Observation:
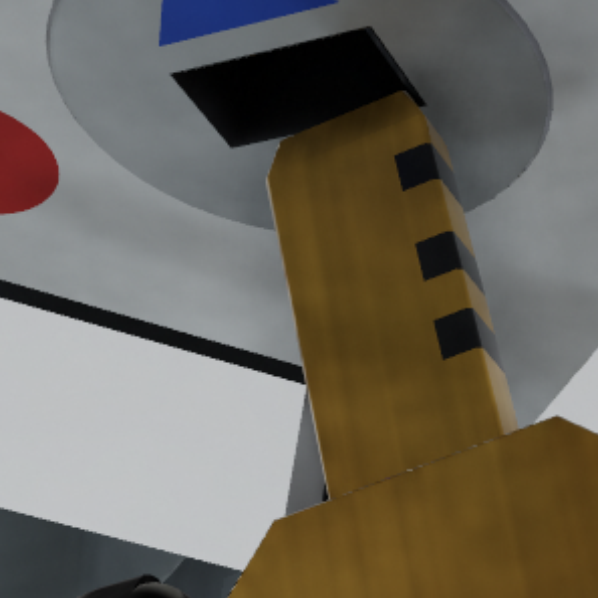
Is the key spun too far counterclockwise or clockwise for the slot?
Clockwise
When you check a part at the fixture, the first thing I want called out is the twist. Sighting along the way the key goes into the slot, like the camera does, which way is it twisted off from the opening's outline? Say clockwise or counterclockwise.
clockwise
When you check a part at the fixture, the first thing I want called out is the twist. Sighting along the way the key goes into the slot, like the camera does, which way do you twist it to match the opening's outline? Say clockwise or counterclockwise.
counterclockwise
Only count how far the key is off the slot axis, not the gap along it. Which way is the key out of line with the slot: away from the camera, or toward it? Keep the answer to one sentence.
It is out of line toward the camera.
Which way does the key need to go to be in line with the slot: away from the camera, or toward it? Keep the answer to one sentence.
It needs to go away from the camera.
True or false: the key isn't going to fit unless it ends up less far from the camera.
False
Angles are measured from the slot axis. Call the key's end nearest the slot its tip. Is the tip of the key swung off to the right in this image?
No.
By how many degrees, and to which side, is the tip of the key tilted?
18° to the left
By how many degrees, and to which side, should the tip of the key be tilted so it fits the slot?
18° to the right
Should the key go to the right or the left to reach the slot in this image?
The left
